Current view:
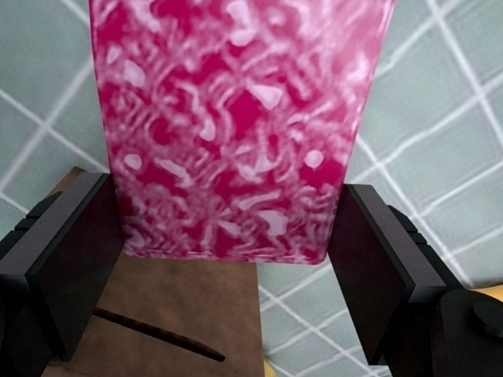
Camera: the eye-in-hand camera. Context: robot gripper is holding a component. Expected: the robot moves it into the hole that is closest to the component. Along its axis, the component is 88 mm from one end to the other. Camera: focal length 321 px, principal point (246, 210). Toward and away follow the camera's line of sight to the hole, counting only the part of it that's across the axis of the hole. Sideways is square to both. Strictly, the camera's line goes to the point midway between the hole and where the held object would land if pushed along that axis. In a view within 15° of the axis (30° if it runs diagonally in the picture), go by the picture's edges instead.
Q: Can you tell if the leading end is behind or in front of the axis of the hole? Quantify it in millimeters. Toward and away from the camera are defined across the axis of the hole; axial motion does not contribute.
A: 2.8 mm behind
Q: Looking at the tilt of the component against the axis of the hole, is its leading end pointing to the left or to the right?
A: right
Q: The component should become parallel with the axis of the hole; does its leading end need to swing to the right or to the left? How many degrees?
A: 26 deg left
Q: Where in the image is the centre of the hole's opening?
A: (147, 328)
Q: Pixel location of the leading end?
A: (225, 261)
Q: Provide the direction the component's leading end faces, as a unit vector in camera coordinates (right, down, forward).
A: [-0.10, 0.84, 0.53]
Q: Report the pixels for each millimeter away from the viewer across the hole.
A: 2.6
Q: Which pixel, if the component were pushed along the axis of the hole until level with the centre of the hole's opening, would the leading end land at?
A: (166, 334)
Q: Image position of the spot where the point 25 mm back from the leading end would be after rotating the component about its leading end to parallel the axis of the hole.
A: (276, 199)
